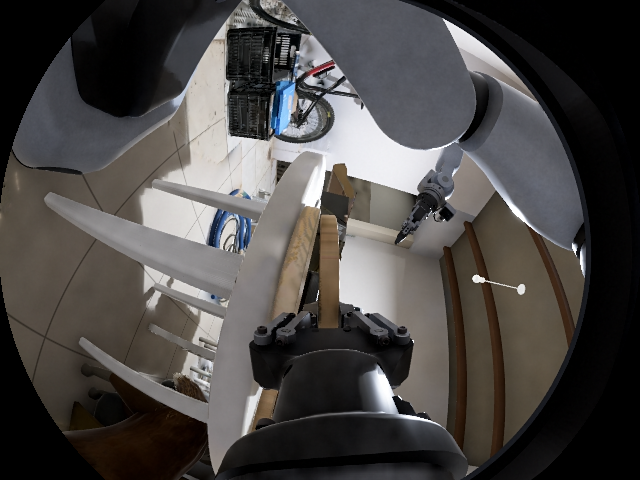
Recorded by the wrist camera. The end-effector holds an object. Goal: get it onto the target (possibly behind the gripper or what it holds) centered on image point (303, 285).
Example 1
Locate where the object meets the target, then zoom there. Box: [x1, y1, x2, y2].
[120, 170, 410, 460]
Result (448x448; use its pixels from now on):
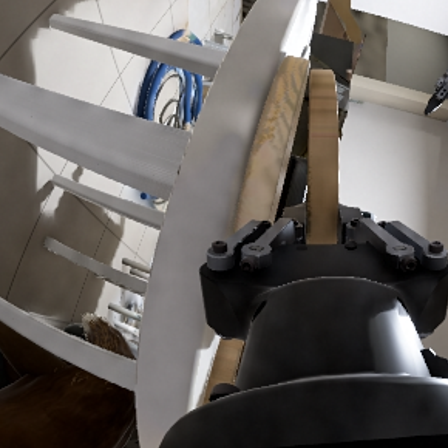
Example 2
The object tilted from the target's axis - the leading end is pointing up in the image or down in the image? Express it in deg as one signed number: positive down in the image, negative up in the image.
12
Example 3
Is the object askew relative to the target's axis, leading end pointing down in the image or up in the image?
Down
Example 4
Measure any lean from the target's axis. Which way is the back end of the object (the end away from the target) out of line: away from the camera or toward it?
Toward it
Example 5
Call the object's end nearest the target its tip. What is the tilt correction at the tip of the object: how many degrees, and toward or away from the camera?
3° toward the camera
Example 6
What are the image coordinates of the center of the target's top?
[282, 178]
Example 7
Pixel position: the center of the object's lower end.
[307, 186]
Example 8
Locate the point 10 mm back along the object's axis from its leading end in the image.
[319, 186]
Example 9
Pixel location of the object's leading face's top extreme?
[310, 75]
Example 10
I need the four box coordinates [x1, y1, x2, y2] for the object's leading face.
[305, 70, 310, 302]
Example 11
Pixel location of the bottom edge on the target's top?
[256, 289]
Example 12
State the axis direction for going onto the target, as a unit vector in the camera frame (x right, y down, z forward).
[-0.97, -0.23, -0.01]
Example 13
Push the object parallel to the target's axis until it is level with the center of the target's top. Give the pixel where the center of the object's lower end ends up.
[282, 180]
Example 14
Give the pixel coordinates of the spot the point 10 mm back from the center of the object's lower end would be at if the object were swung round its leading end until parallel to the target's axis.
[318, 188]
